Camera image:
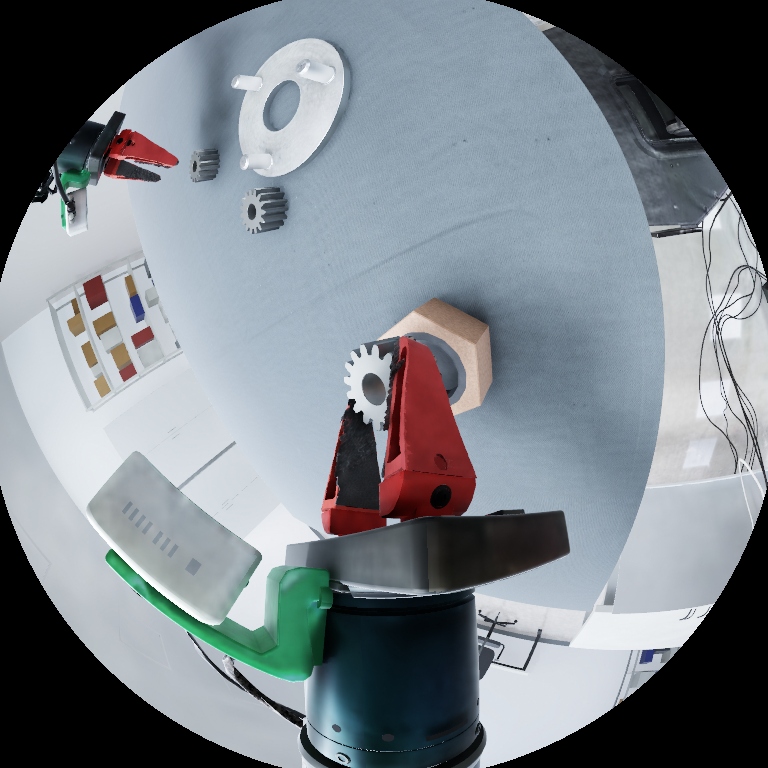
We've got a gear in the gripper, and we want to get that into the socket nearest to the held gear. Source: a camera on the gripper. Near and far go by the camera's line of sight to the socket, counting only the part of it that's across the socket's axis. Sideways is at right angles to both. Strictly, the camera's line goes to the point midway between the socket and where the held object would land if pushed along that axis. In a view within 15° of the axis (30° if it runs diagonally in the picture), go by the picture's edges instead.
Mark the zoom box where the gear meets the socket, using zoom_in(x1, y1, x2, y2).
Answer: zoom_in(360, 250, 550, 440)
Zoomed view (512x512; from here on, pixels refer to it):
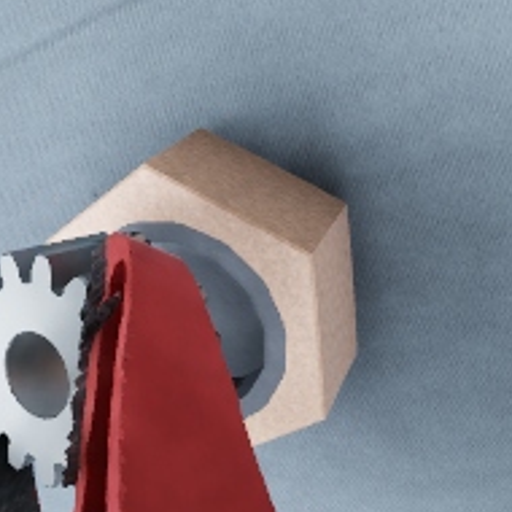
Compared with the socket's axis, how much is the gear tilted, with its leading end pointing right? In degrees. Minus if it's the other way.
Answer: 15
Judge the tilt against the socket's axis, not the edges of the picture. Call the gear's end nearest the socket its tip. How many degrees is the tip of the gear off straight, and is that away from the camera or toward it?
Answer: 5°, away from the camera
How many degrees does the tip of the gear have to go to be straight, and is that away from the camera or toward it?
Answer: 5°, toward the camera
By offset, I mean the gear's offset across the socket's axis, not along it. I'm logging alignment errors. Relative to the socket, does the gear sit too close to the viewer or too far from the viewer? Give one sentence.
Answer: It sits too close to the viewer.
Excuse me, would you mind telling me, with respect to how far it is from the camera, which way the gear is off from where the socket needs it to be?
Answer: Too near the camera
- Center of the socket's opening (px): [175, 331]
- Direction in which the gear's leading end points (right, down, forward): [0.67, -0.26, 0.69]
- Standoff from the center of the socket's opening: 26.8 mm
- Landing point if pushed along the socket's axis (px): [186, 280]
